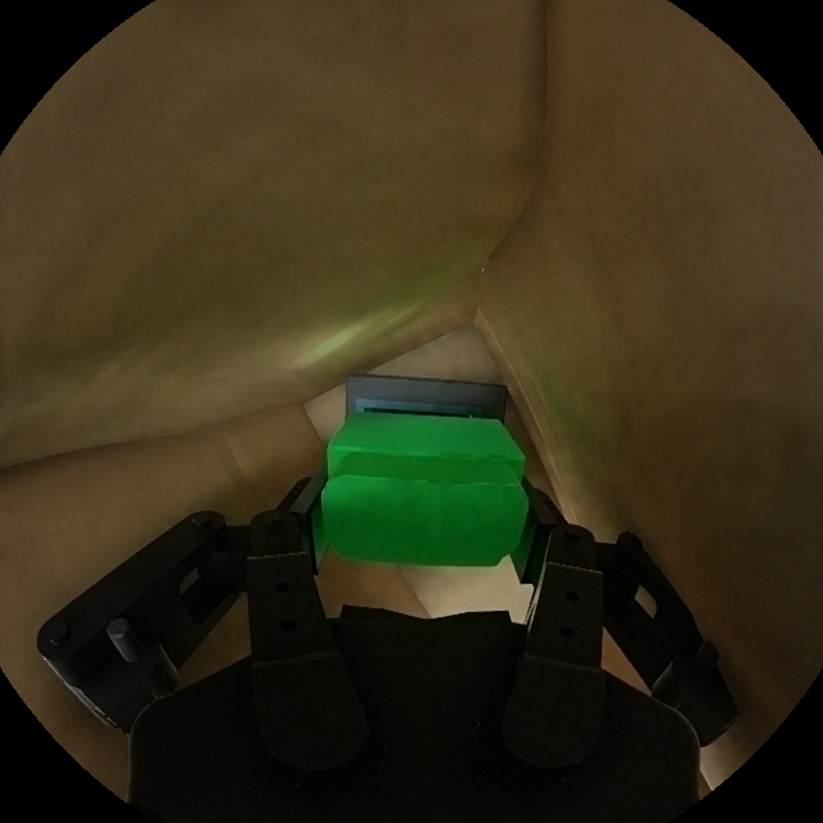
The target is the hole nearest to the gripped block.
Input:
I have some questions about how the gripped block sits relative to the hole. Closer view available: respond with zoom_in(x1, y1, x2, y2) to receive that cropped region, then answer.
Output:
zoom_in(240, 330, 540, 630)
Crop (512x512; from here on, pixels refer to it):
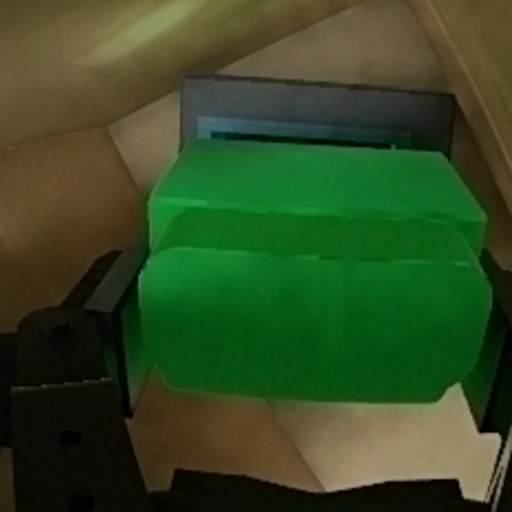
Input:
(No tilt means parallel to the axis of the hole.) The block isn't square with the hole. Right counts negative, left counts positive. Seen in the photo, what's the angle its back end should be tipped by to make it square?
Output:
7°
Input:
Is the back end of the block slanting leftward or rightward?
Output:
It slants rightward.
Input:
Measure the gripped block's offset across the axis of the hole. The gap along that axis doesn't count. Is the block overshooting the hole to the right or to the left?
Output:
right
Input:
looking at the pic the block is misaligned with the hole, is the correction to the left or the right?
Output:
to the left
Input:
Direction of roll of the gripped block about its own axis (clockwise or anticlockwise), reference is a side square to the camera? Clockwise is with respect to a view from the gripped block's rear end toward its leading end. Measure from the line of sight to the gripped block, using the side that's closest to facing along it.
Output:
Clockwise
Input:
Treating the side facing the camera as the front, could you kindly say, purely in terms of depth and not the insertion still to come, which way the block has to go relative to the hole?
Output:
Toward the back
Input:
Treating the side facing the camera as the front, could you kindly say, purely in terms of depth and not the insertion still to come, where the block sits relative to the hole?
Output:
In front of it
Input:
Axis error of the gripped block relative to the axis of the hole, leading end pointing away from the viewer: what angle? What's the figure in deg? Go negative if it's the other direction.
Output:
-7
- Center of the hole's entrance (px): (296, 224)
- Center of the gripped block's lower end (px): (309, 254)
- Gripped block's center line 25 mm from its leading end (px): (309, 308)
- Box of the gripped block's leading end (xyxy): [190, 137, 442, 349]
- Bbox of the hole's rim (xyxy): [206, 130, 395, 311]
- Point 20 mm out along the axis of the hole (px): (289, 241)
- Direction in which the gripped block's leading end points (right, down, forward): [0.03, -0.28, 0.96]
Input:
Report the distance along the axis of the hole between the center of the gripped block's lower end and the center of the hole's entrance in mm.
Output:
Hard to tell from this far: about 30 to 51 mm. A closer look would help.
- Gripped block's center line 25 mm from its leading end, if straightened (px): (300, 291)
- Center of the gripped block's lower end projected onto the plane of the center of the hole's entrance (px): (321, 209)
